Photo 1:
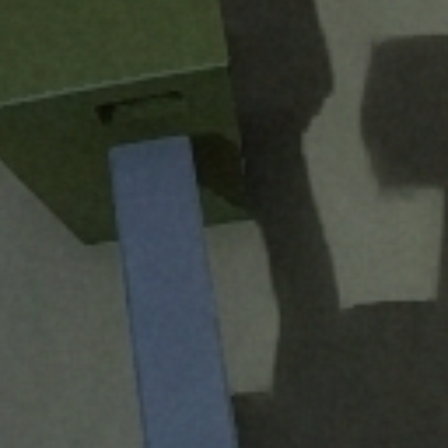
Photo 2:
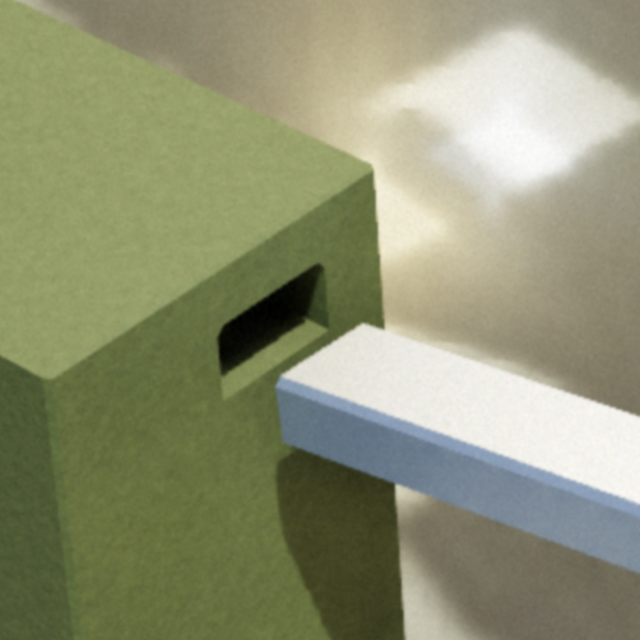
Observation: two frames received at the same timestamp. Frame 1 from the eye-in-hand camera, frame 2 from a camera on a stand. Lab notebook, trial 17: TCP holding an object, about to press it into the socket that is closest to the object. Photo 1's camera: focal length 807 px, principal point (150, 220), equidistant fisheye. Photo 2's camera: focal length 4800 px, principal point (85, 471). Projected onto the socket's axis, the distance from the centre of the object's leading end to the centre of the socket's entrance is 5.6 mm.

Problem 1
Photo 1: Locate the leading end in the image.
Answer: (150, 150)
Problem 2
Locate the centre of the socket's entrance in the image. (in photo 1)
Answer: (141, 108)
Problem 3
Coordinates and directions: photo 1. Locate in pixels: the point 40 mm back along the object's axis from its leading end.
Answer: (189, 428)
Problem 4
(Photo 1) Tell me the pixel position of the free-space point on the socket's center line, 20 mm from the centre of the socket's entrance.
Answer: (158, 242)
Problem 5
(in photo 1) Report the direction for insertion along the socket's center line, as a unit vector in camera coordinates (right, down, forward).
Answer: [-0.12, -0.95, 0.28]
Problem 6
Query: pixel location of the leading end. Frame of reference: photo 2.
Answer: (326, 380)
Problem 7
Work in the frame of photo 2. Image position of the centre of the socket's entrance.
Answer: (273, 329)
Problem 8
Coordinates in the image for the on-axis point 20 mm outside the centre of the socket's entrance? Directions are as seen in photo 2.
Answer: (452, 418)
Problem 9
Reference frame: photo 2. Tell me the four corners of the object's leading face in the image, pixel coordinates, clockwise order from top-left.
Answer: (274, 379), (368, 319), (376, 382), (283, 442)
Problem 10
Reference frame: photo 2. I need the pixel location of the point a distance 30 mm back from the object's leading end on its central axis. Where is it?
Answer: (604, 479)
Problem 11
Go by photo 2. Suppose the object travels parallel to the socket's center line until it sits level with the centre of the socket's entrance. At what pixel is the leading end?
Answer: (277, 356)
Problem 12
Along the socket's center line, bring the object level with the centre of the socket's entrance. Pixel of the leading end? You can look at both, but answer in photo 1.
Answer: (145, 115)
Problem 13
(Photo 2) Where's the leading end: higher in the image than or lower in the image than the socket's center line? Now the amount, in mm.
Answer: Lower, 1.8 mm
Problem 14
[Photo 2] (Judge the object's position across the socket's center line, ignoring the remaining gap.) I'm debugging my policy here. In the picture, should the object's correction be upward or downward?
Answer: Upward
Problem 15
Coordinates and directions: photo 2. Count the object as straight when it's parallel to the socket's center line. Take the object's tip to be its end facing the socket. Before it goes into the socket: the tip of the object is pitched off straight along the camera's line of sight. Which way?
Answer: Away from the lens
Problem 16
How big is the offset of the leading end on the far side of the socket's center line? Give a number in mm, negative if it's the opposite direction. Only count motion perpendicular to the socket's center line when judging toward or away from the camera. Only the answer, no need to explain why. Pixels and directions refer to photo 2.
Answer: 2.2
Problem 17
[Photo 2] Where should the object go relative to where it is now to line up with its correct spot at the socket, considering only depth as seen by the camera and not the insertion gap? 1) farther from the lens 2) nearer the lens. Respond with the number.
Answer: 2
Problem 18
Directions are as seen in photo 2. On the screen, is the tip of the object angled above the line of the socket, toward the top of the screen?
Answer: No
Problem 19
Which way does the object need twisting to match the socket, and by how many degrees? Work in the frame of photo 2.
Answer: Counterclockwise, 3°
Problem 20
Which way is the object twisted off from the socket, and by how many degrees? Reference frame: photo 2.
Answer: Clockwise, 3°
